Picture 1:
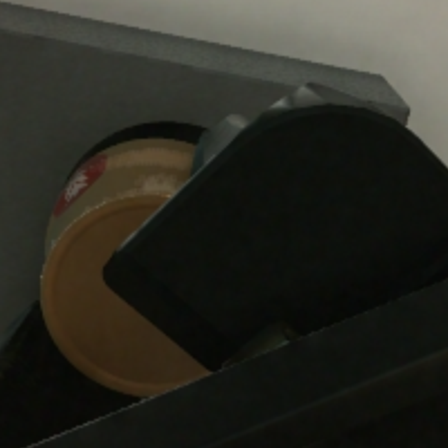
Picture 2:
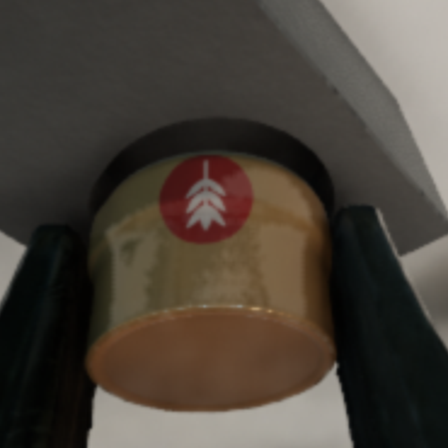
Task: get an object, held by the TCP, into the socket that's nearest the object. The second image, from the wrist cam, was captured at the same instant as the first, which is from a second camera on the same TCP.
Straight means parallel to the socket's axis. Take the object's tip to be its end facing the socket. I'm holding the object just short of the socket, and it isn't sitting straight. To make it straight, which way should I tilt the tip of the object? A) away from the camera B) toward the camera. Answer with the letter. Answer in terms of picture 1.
A
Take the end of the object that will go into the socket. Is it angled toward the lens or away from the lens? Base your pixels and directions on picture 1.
Toward the lens
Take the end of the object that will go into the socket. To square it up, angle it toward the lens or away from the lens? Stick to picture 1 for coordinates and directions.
Away from the lens
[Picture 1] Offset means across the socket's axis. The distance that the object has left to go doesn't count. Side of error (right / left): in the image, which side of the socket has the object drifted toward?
Left
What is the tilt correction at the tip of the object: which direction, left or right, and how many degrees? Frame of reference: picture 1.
Right, 4°
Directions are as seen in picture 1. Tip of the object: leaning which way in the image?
Left
